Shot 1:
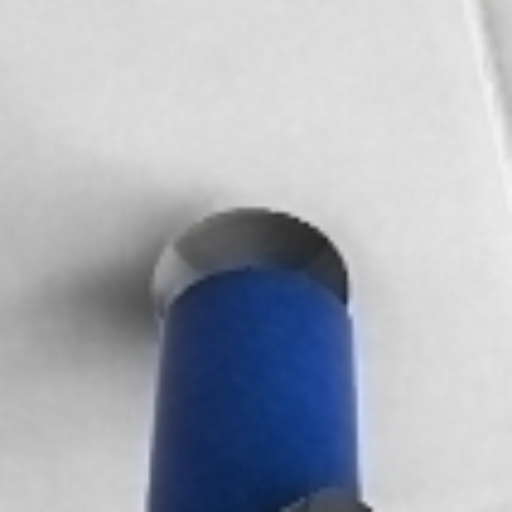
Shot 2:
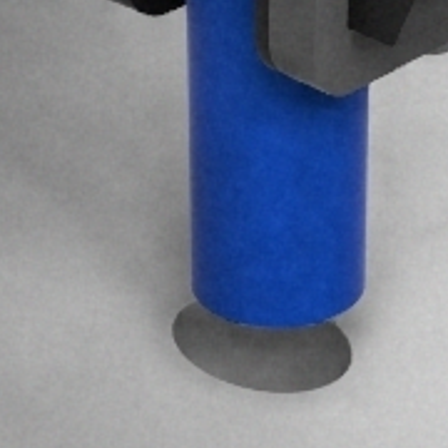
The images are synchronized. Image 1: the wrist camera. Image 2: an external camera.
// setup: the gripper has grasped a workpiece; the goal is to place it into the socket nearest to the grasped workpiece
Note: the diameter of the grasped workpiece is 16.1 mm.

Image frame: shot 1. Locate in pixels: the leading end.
[257, 334]

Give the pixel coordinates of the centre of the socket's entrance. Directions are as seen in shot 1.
[250, 293]

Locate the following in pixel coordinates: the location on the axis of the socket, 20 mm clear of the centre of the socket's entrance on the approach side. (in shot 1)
[253, 442]

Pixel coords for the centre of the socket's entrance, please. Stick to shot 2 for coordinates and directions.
[263, 340]

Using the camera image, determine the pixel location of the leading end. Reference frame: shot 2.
[278, 286]

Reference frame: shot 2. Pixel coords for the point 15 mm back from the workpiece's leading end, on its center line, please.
[278, 144]

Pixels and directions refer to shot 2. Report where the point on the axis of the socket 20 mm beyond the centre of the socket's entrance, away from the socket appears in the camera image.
[301, 156]

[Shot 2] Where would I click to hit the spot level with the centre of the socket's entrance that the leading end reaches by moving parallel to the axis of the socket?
[266, 343]

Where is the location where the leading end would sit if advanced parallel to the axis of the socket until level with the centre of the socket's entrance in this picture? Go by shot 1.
[256, 290]

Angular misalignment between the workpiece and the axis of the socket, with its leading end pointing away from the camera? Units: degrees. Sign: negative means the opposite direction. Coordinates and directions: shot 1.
-10

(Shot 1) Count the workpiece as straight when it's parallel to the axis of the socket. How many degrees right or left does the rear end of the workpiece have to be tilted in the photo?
2° right.

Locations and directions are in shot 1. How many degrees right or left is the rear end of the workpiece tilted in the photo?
2° left.

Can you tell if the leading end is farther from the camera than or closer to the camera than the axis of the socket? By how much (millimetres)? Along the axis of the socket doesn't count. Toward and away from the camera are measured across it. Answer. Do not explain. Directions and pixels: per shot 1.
0 mm
